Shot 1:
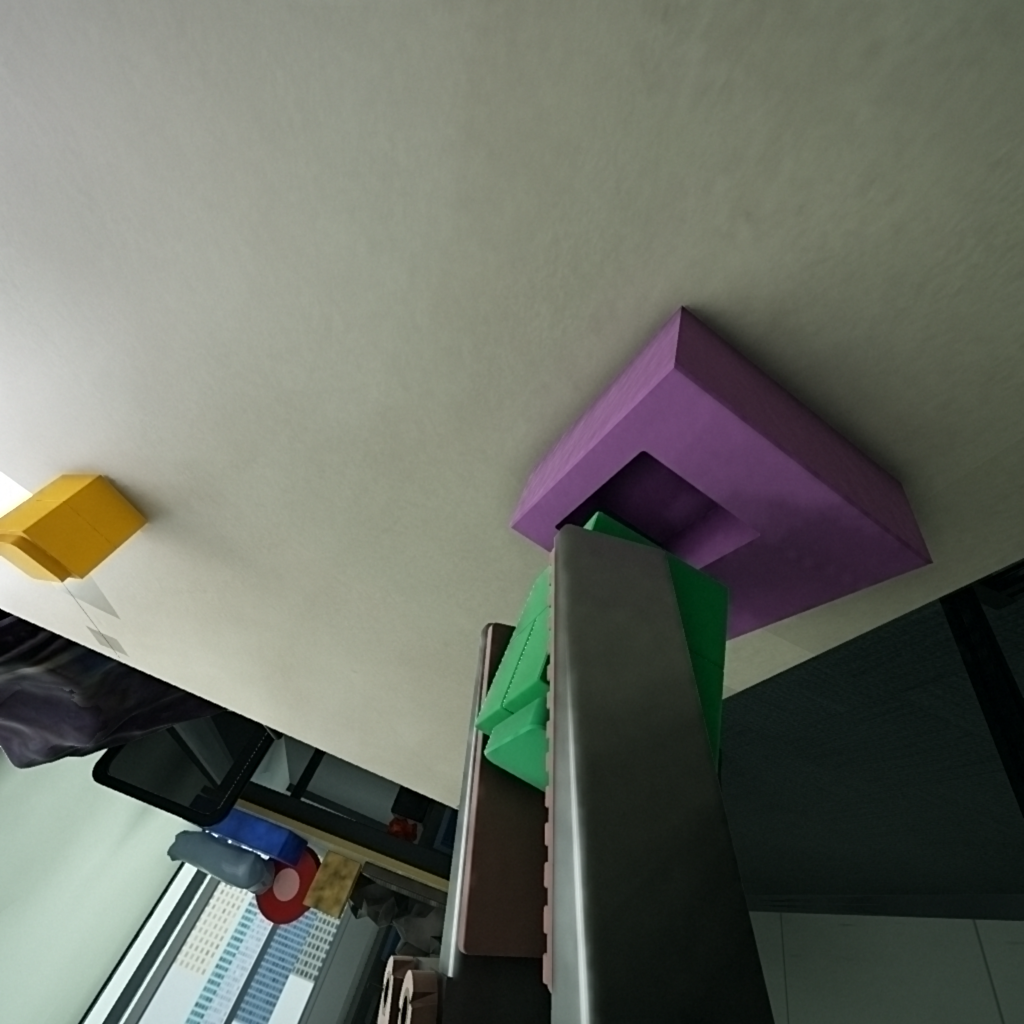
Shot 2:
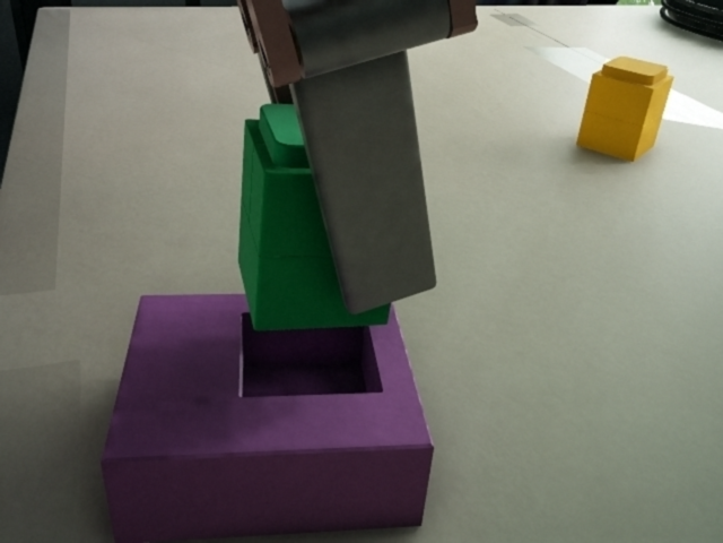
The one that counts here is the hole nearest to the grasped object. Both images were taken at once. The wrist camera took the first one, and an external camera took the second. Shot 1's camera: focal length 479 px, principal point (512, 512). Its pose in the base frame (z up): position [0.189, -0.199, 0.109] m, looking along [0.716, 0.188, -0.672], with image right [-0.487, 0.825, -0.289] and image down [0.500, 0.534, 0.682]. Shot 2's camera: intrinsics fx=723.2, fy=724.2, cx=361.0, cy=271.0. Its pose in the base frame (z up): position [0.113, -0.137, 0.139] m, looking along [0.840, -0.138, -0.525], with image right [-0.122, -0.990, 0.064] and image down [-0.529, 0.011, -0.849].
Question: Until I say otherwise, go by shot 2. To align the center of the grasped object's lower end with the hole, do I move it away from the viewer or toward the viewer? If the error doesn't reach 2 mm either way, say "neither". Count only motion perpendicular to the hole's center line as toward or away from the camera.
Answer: Toward

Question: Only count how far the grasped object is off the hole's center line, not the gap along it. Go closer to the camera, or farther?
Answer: Closer.

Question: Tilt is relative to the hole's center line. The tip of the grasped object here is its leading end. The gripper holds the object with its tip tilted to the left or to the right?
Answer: The tip is tilted to the left.

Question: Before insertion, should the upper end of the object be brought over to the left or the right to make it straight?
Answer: left

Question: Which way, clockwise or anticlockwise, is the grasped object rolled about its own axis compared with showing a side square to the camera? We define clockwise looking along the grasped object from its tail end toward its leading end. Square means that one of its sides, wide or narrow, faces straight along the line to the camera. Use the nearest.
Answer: Anticlockwise

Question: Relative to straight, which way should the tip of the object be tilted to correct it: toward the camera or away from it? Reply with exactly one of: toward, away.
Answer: away

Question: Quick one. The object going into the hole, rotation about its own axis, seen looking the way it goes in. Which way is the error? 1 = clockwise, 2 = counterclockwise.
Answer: 2

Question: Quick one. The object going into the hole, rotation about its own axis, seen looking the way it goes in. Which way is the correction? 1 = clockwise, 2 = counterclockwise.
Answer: 1

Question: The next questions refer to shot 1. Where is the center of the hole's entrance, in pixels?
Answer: (649, 530)

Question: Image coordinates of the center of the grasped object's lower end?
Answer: (623, 584)

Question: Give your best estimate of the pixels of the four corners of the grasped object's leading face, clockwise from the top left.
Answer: (598, 509), (731, 588), (642, 643), (535, 581)

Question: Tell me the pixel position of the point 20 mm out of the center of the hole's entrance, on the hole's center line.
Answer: (640, 598)

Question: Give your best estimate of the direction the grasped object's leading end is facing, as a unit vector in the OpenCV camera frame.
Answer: [0.35, -0.66, 0.67]

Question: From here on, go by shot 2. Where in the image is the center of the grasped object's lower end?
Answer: (309, 291)

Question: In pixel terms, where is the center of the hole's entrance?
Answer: (307, 350)

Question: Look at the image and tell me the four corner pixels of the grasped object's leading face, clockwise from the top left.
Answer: (237, 260), (354, 258), (388, 325), (254, 331)

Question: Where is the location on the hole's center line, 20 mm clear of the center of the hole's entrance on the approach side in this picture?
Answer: (309, 282)

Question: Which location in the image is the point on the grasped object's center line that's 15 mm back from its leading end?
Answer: (315, 238)

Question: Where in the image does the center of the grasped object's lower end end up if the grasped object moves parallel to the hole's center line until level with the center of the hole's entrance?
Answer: (308, 334)

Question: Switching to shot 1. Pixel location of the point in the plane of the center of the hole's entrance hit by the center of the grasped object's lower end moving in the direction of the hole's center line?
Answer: (630, 542)

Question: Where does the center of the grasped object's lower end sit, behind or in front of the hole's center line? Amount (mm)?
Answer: 5 mm behind
